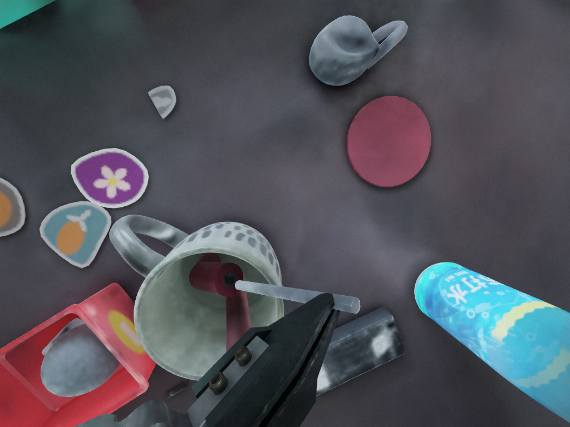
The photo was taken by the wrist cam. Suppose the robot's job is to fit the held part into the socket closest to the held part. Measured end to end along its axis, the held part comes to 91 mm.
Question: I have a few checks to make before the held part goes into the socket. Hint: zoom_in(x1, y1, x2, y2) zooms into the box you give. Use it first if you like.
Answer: zoom_in(190, 240, 290, 340)
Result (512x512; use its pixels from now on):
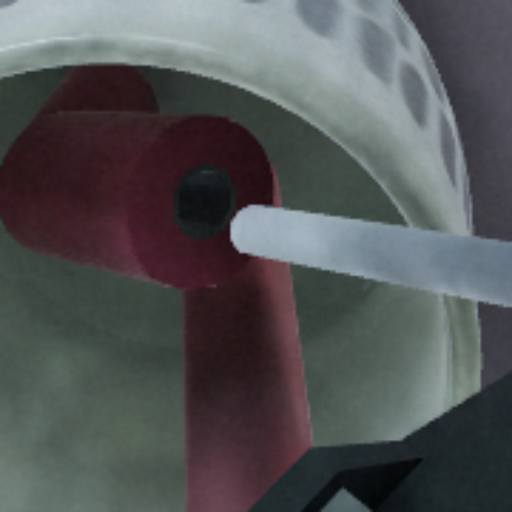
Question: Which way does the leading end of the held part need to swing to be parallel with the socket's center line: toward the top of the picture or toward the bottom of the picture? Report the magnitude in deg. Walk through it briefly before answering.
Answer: Leading end at (248, 228)
30 mm back along its center line: (384, 252)
If it were straight, that would be at (388, 251)
The difference has a component of 1.5 px toward the bottom of the picture
At about 8.93 px/mm, that's 1.5 / 8.93 = 0.2 mm
Its back end leans asin(0.2 / 30) = 0° that way
=> 0°
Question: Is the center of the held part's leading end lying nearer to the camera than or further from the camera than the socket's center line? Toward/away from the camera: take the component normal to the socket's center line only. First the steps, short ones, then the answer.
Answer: Leading end at (248, 228), socket at (204, 201)
Gap along the axis ≈ 8.3 mm
Pushed straight in, it lands at (215, 223)
Its miss has a component of 15.6 px further from the camera
Scale that way ≈ 6.08 px/mm
Offset = 15.6 / 6.08 = 2.6 mm
=> Further
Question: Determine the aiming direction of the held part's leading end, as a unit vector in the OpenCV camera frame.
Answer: [-0.68, 0.13, 0.72]
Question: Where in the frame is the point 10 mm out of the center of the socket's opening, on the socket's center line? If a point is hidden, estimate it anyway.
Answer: (243, 206)
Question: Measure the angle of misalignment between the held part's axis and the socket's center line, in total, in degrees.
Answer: 1°
